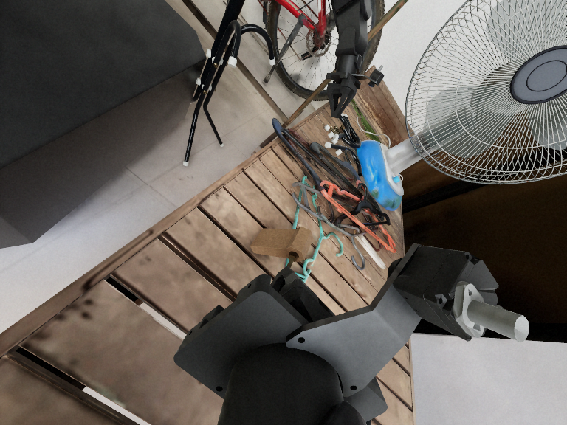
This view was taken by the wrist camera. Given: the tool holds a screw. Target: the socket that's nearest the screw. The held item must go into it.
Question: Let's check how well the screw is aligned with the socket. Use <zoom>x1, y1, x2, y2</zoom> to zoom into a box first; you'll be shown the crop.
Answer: <zoom>240, 220, 340, 320</zoom>
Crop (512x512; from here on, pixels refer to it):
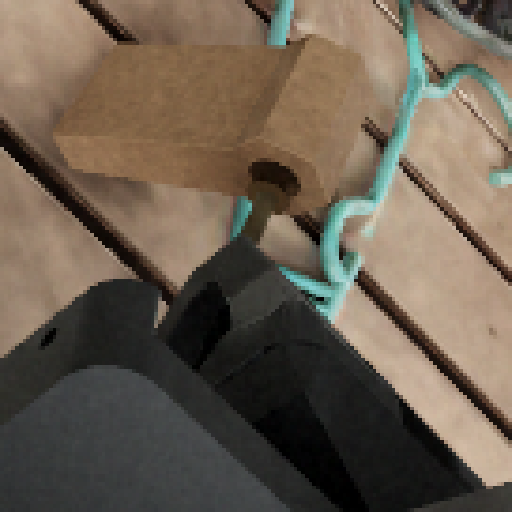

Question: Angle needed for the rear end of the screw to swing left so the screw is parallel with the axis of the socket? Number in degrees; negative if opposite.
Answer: 0

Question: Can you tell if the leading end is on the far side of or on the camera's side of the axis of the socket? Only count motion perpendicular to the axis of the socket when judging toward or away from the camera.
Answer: far side

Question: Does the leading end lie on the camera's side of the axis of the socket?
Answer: no
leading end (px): (272, 188)
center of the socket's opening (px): (275, 178)
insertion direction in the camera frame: [0.40, -0.60, 0.69]
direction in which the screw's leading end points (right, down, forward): [0.38, -0.54, 0.75]

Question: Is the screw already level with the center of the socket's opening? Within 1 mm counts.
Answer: yes
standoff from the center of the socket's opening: 0.5 mm
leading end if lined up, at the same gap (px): (274, 180)
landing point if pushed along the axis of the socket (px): (273, 186)
